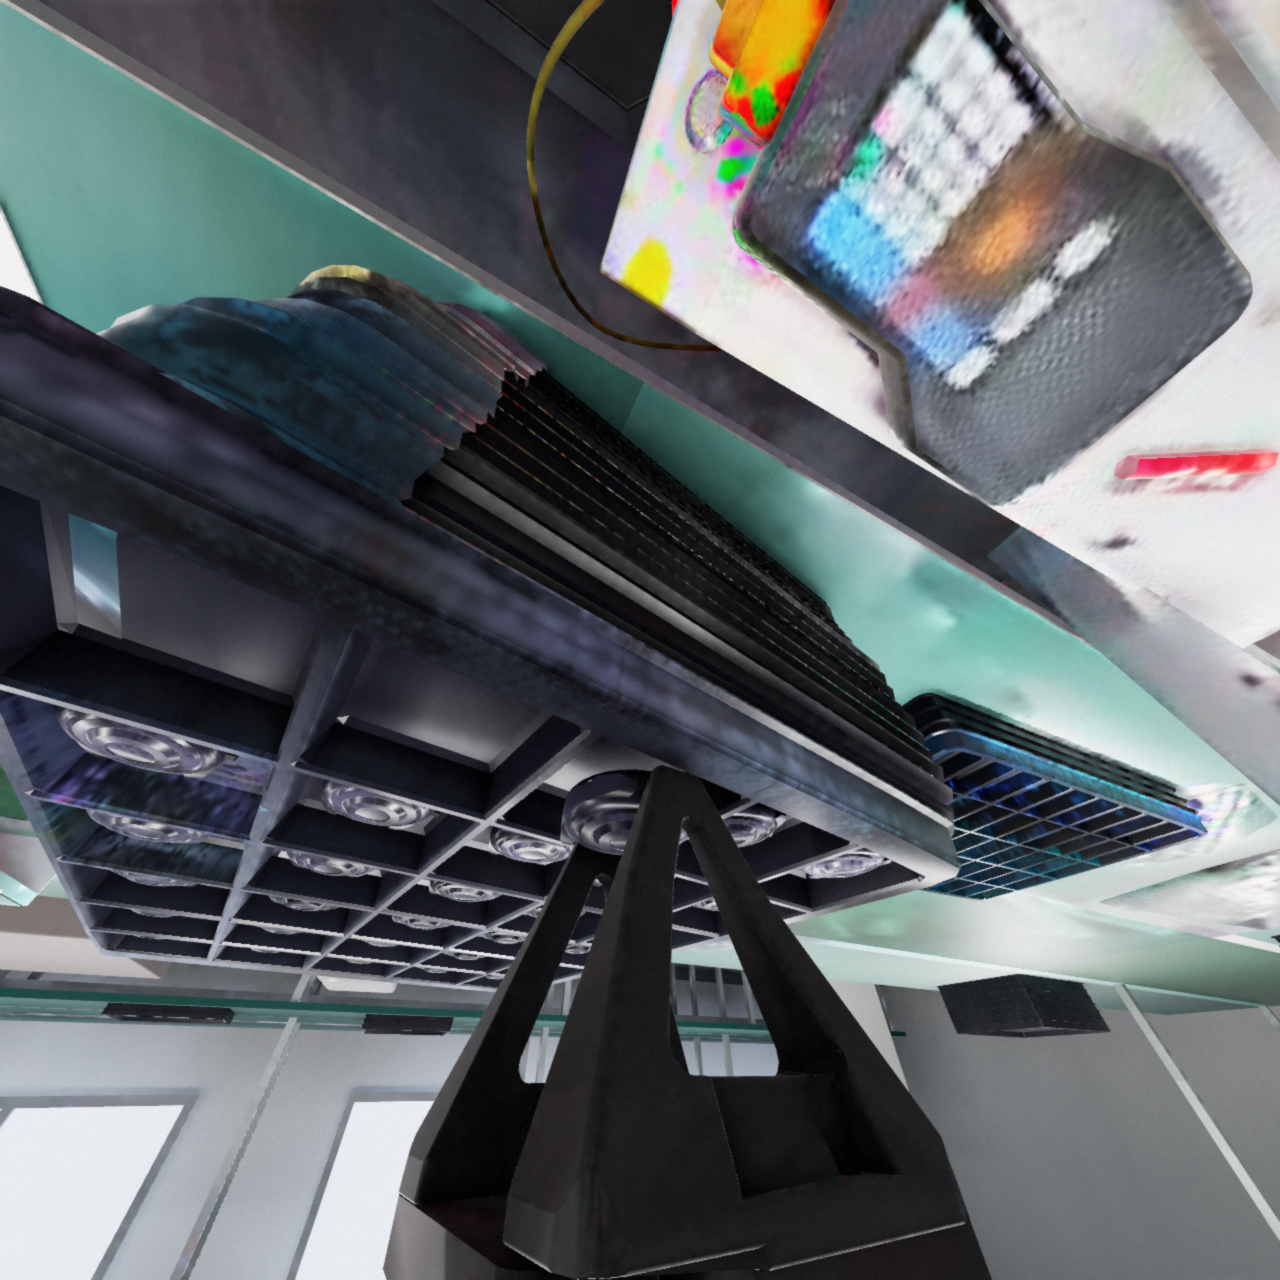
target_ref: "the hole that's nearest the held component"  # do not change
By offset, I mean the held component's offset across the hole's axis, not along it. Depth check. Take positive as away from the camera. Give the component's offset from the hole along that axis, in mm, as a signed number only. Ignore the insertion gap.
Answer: -17
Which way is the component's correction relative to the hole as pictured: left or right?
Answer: Left
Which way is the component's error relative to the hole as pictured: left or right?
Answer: Right
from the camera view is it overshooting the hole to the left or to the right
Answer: to the right
